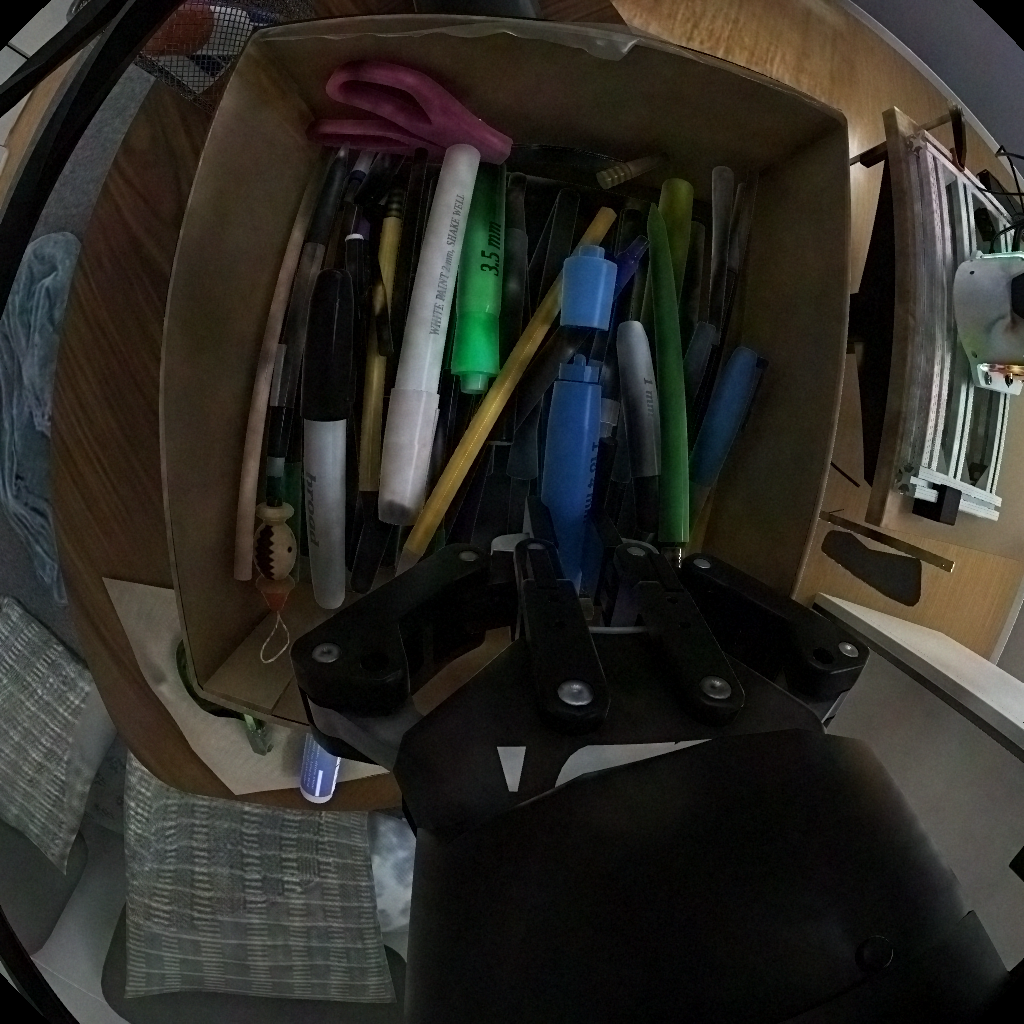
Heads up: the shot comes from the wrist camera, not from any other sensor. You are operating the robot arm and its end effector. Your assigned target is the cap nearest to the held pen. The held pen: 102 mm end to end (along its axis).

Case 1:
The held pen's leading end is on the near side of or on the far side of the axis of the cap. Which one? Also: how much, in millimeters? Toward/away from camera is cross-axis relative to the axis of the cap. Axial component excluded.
Hard to tell from this view: probably between 20.0 mm to the near side and 2.0 mm to the far side. I'd look again from closer, or from another side.
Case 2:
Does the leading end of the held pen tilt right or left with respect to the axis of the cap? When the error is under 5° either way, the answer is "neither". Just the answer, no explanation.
neither
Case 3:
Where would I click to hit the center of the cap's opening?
(584, 327)
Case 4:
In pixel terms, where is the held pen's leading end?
(580, 354)
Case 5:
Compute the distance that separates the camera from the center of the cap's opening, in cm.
16.0 cm
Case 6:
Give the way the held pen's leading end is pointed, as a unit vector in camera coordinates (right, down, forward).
[0.07, -0.95, -0.32]
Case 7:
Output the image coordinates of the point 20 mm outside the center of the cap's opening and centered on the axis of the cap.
(577, 386)
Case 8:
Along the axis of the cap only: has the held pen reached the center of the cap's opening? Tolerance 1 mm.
no
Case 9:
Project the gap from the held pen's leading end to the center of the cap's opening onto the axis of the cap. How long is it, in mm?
9.0 mm
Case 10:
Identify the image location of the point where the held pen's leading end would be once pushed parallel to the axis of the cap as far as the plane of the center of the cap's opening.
(583, 327)
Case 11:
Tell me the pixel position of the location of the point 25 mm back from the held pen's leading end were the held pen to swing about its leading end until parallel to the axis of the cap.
(572, 428)
